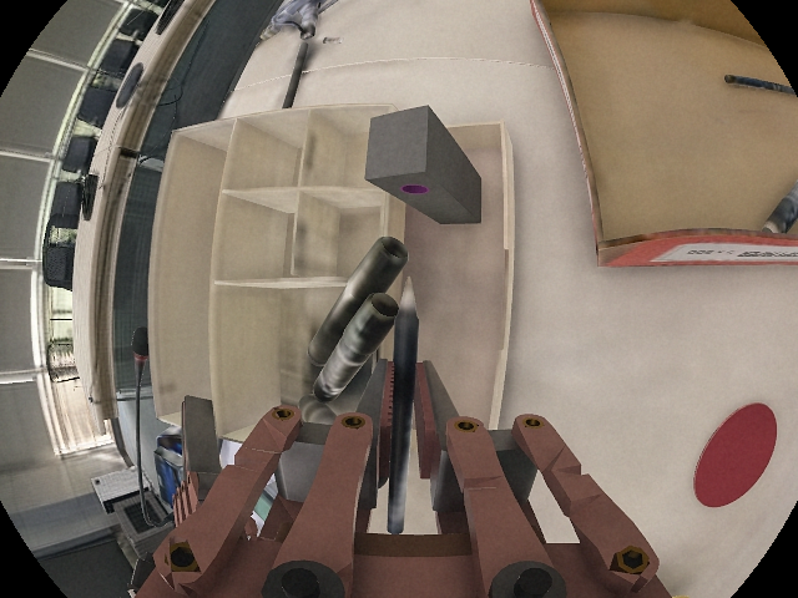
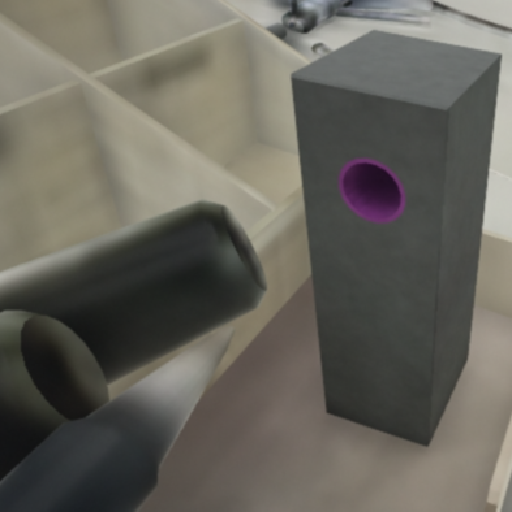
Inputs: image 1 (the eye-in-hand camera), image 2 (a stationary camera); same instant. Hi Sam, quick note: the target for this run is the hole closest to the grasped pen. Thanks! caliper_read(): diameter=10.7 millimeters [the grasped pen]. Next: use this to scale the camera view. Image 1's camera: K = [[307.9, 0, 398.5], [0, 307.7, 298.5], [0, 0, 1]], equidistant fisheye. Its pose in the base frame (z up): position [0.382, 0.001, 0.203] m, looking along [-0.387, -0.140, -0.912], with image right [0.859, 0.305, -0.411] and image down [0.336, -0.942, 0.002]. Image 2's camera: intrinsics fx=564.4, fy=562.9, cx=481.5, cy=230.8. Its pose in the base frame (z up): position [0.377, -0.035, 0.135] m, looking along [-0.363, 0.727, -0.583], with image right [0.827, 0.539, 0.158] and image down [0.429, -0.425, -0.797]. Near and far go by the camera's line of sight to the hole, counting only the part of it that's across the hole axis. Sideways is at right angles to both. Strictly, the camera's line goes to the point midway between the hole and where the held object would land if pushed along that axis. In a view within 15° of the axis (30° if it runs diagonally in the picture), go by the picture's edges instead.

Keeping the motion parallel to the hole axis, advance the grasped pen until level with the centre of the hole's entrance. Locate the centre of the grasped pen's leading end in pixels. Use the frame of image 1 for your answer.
(414, 187)
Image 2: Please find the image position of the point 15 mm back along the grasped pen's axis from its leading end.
(136, 429)
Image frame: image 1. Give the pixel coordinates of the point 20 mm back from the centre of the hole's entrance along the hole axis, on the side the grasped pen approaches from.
(412, 231)
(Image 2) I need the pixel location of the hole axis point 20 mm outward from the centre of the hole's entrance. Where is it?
(313, 252)
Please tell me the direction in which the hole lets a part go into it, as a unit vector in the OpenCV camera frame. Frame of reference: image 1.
[0.06, -1.00, -0.03]
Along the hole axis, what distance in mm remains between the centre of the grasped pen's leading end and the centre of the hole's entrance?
40 mm
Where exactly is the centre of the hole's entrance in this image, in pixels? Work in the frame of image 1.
(414, 189)
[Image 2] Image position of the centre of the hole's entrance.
(371, 191)
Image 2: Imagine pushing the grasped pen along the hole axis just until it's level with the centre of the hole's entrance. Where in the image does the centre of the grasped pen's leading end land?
(376, 180)
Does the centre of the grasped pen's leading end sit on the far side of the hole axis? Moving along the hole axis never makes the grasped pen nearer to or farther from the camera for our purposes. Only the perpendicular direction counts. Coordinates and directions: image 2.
no
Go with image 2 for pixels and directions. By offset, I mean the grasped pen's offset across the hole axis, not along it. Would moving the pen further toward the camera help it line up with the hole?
No
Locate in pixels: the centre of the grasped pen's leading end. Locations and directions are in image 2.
(231, 328)
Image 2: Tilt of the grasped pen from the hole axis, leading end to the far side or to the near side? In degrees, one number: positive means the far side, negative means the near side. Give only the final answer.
-1
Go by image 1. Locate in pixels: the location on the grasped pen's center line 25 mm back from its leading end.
(406, 333)
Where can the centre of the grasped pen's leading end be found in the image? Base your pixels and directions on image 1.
(409, 276)
